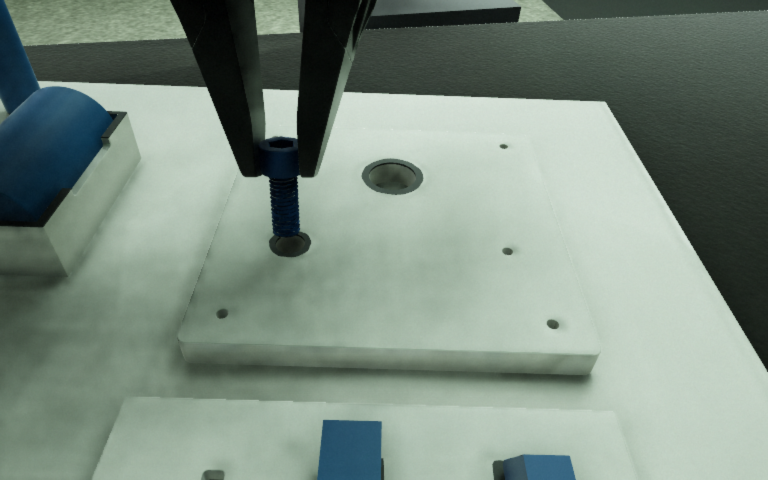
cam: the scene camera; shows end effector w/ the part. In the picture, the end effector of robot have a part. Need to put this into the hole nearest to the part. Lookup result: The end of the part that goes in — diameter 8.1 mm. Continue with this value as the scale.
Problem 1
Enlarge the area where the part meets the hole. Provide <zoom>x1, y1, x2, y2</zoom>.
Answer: <zoom>210, 140, 360, 290</zoom>
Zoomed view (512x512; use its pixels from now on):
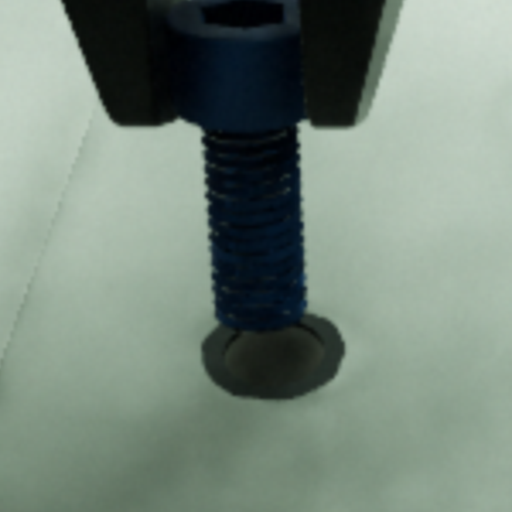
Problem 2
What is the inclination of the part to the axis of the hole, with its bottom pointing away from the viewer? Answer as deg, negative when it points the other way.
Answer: -11.7
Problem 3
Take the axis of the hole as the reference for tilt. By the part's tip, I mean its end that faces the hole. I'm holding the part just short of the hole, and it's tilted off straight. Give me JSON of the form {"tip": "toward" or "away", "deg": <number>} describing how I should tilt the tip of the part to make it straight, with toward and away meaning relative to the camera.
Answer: {"tip": "away", "deg": 11.7}
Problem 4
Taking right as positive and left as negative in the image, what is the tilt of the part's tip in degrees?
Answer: -2.6°
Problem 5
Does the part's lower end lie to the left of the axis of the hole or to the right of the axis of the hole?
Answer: Left
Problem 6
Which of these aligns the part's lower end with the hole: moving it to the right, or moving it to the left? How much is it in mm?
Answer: 0.7 mm right
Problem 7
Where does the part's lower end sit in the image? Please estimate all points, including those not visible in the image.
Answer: [261, 314]
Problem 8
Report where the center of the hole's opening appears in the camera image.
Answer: [273, 352]
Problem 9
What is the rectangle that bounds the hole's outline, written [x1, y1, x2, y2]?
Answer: [223, 319, 323, 385]
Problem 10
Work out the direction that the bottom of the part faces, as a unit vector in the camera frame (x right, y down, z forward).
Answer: [-0.04, 0.87, 0.50]
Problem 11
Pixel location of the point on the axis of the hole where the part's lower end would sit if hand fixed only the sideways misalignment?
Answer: [269, 308]
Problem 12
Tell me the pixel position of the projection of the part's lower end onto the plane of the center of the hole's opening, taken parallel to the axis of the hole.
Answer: [266, 357]
